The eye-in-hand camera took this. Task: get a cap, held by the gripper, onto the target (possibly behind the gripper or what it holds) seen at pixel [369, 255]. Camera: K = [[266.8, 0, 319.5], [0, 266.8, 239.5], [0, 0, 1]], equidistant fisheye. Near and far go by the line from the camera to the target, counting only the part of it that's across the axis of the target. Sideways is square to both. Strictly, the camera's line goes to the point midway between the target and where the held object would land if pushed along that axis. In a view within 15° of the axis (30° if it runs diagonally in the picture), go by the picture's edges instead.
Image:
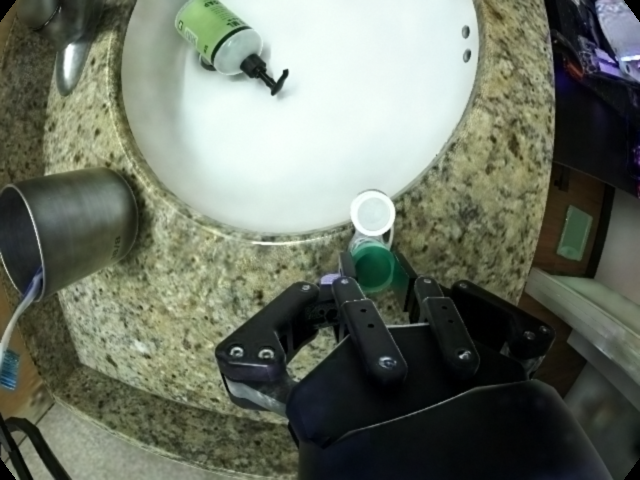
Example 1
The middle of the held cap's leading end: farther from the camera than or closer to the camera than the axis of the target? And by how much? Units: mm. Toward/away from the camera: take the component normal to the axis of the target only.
1.6 mm closer

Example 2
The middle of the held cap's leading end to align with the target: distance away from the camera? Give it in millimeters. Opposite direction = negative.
1.6

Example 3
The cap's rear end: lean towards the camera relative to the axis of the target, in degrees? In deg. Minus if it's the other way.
0.2

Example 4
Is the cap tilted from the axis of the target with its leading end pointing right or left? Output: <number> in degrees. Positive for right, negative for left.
0.3
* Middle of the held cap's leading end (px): [370, 265]
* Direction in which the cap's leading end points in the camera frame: [0.01, -0.26, 0.96]
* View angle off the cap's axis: 23.1°
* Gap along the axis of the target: 20.2 mm
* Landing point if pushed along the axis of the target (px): [365, 255]
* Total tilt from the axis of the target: 0.3°
